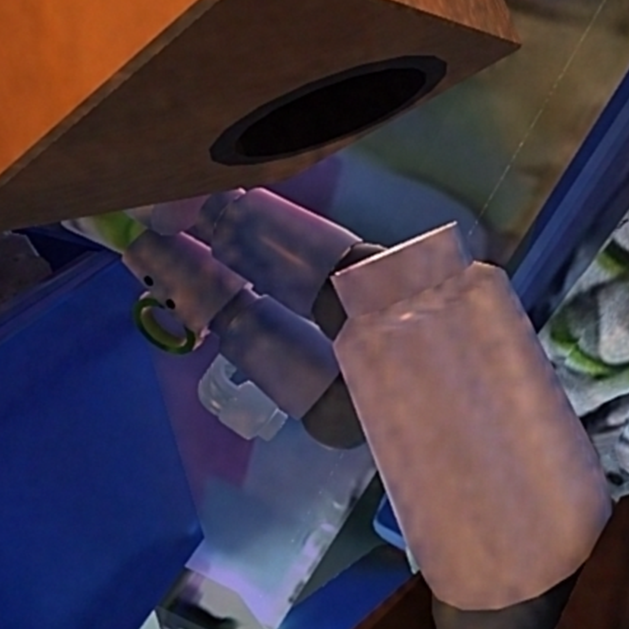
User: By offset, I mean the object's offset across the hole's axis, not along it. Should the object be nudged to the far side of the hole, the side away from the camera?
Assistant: Yes
